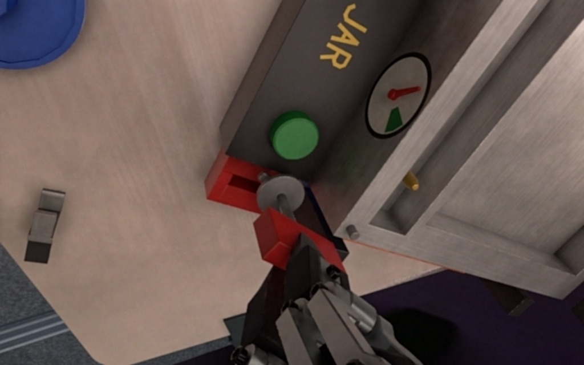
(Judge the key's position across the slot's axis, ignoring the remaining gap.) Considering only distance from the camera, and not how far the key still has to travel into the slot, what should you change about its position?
Move it farther from the camera
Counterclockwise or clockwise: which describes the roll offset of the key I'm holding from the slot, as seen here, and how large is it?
Clockwise, 13°.
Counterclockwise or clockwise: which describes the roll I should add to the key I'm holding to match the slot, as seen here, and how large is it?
Counterclockwise, 13°.
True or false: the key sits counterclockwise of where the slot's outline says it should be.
False.
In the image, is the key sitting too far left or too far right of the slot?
Right
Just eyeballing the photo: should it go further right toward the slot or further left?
It should go further left.
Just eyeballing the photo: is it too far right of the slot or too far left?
It's too far right.
